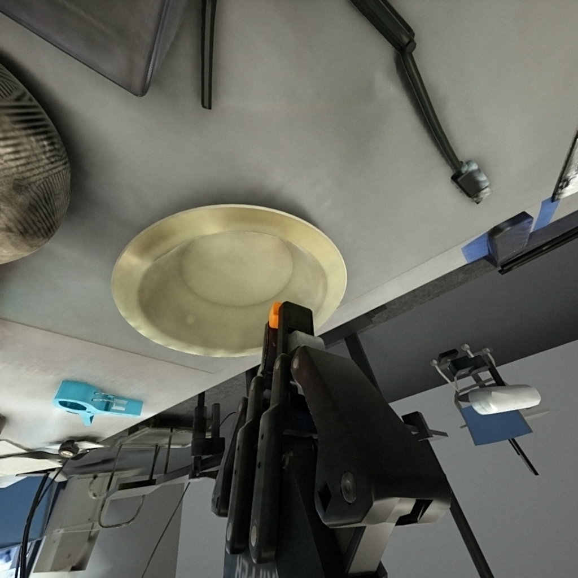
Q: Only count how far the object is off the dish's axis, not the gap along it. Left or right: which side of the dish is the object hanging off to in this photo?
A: right
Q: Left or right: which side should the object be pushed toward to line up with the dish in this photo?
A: left
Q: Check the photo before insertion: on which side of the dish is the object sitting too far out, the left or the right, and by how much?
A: The right, 30.0 mm
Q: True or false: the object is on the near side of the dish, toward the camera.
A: True
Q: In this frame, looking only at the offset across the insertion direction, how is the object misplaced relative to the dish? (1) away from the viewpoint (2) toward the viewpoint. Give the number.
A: 2
